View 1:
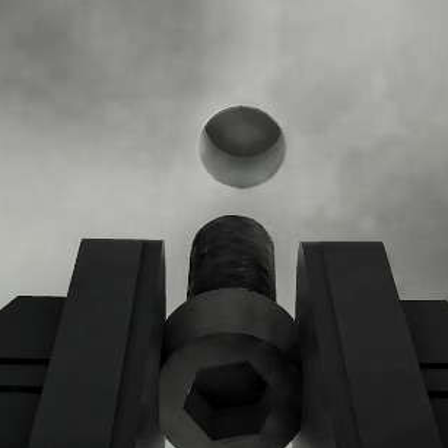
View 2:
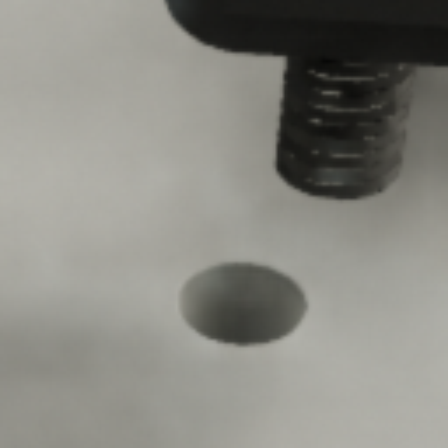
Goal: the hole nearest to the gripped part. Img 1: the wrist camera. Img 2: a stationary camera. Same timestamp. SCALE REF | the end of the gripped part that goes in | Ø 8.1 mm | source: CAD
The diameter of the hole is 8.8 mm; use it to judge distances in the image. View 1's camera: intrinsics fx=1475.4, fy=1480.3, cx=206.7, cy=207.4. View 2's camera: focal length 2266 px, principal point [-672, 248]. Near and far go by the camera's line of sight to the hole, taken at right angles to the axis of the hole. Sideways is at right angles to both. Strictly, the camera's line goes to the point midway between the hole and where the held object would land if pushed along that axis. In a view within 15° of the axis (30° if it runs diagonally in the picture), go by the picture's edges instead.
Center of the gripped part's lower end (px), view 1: [232, 252]
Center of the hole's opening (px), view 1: [241, 147]
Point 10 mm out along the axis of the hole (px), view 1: [238, 182]
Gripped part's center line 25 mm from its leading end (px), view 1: [229, 381]
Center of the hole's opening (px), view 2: [241, 302]
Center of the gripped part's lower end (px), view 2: [337, 168]
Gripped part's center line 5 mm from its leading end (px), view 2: [344, 112]
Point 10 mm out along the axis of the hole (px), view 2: [248, 202]
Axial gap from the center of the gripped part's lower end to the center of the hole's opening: 14 mm
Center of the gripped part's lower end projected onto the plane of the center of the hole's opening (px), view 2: [322, 314]
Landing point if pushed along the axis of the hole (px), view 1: [236, 198]
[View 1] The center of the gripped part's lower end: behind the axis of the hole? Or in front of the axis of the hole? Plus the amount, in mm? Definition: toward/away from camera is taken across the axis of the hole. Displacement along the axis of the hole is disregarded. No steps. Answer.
Behind, 6 mm
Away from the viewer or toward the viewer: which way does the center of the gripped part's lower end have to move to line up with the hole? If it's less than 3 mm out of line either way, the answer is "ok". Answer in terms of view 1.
Toward
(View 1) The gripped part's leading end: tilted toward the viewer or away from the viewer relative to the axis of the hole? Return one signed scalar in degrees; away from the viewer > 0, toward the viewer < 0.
-1
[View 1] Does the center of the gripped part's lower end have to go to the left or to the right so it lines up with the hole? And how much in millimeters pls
0 mm
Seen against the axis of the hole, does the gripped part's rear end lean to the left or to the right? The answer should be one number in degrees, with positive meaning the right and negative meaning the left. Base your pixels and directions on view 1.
1
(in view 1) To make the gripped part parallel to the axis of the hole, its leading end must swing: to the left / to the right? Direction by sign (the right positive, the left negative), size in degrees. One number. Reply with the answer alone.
1
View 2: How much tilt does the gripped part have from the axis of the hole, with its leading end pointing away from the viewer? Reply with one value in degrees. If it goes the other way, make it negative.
-1
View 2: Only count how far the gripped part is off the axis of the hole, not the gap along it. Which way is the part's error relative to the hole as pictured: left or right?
Right
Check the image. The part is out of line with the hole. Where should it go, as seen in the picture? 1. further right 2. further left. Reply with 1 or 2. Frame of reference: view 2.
2
